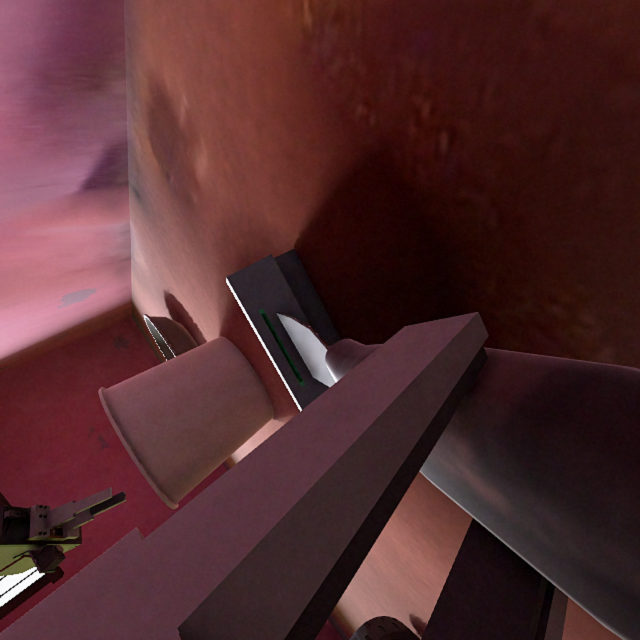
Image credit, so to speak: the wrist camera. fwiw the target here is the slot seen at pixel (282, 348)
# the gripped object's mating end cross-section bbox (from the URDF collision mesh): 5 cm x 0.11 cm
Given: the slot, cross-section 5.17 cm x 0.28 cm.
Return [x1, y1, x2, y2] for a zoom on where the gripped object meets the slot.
[200, 250, 360, 410]
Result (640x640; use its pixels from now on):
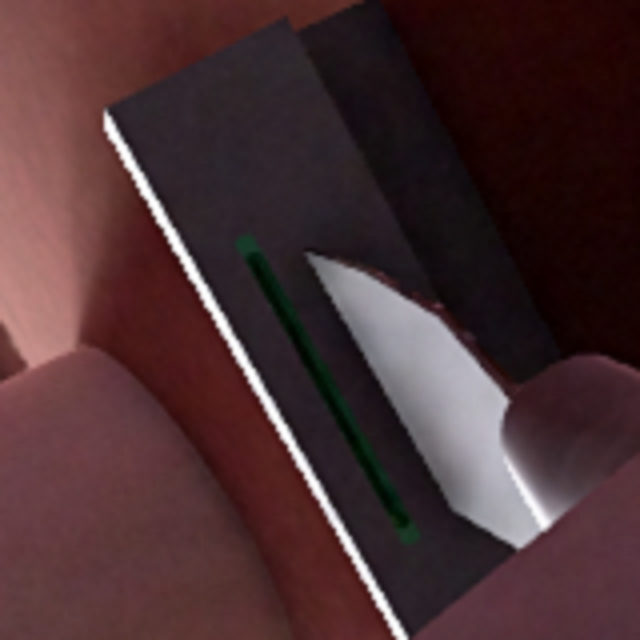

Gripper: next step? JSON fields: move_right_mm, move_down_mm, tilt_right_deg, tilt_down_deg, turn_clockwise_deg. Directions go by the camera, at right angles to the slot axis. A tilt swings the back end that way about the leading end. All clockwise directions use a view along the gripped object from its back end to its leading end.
{"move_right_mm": -8.4, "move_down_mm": 1.7, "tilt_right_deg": 0, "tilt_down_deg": 0, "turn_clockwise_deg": 1}

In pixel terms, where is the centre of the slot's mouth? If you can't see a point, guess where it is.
[330, 393]

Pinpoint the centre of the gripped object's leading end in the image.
[383, 381]

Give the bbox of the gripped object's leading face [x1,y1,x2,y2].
[306, 247, 457, 510]

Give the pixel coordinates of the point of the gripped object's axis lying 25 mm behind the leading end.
[419, 398]

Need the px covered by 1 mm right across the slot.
6.2

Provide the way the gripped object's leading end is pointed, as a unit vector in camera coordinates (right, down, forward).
[-0.28, -0.02, 0.96]

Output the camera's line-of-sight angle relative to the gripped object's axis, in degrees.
13.3

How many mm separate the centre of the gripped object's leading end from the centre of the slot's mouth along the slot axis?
Hard to tell from nearly end-on: roughly 0 to 11 mm. A look from the side would settle it.

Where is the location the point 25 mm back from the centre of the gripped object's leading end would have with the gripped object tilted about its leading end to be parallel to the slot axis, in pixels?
[419, 400]

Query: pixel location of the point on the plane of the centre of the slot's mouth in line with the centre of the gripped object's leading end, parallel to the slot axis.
[381, 380]

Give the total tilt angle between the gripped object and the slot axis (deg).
0.4
